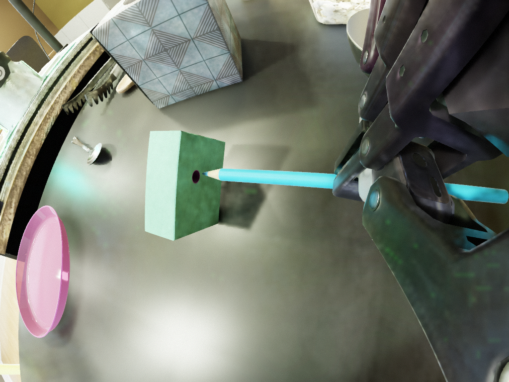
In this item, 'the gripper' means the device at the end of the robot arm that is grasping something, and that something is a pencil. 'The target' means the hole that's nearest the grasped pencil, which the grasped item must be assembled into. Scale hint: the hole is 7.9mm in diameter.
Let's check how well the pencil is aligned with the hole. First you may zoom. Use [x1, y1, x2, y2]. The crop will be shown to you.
[170, 120, 270, 220]
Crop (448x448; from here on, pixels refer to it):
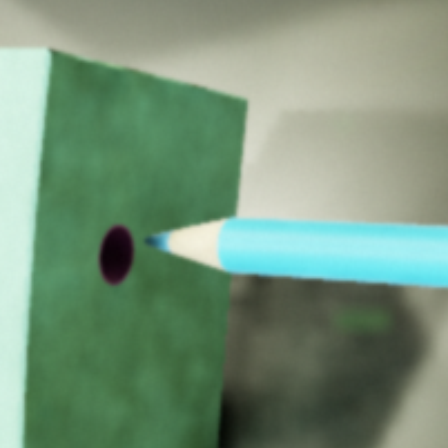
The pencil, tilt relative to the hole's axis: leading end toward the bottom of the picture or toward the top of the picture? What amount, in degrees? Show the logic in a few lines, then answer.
Leading end at (145, 240)
30 mm back along its center line: (337, 250)
If it were straight, that would be at (344, 264)
The difference has a component of 13.0 px toward the top of the picture
At about 8.01 px/mm, that's 13.0 / 8.01 = 1.6 mm
Its back end leans asin(1.6 / 30) = 3° that way, so its leading end points toward the bottom of the picture
Answer: 3° down
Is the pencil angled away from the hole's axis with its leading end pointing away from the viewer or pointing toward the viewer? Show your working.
If it were straight, the pencil would be seen about 57° from end-on
It's seen about 52° from end-on
Its back end leans 57 - 52 = 5° toward the viewer, so its leading end points away from the viewer
Answer: Away
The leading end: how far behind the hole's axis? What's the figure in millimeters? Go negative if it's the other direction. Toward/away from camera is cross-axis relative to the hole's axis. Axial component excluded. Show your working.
Leading end at (145, 240), hole at (116, 254)
Gap along the axis ≈ 4.1 mm
Pushed straight in, it lands at (121, 237)
Its miss has a component of 2.0 px away from the viewer
Scale that way ≈ 4.02 px/mm
Offset = 2.0 / 4.02 = 0.5 mm
Answer: 0.5
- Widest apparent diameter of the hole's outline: 56 px
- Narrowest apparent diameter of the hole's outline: 32 px
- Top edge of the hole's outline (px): (120, 227)
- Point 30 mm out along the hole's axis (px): (310, 280)
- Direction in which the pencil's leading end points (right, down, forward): [-0.90, -0.08, 0.42]
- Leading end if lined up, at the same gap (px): (141, 258)
